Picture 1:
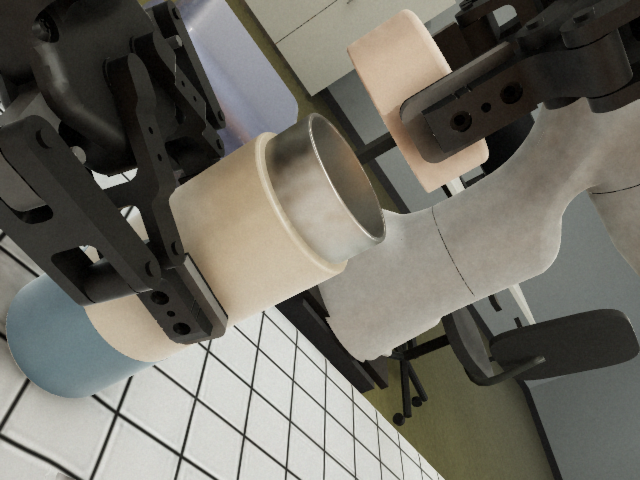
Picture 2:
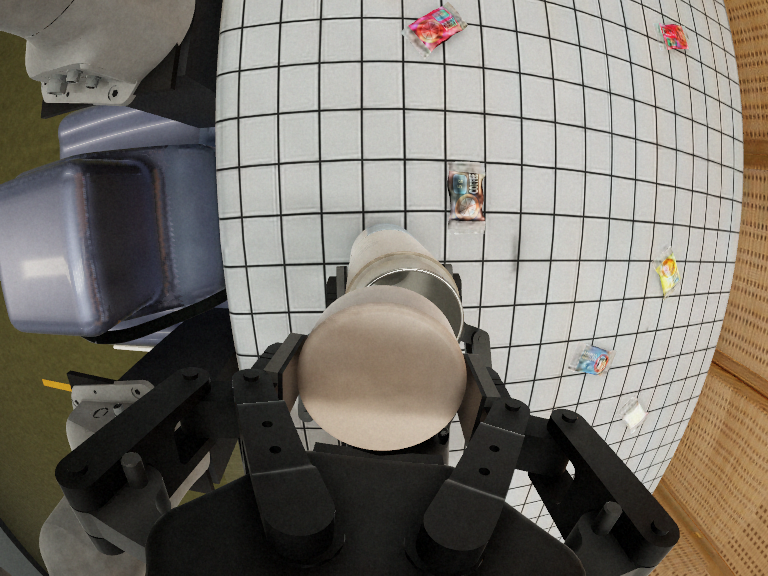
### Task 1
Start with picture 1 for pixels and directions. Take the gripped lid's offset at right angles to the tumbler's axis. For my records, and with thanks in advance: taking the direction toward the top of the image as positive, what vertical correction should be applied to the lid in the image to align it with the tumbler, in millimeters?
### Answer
-11 mm
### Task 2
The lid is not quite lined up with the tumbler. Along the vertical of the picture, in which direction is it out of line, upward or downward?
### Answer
Upward
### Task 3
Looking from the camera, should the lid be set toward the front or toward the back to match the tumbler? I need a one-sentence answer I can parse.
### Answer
It should be set toward the front.
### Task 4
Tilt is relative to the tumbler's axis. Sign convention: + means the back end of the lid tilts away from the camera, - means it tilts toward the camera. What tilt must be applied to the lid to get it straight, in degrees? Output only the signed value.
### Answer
-5
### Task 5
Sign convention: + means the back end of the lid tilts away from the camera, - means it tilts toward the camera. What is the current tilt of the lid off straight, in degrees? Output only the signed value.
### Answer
+5
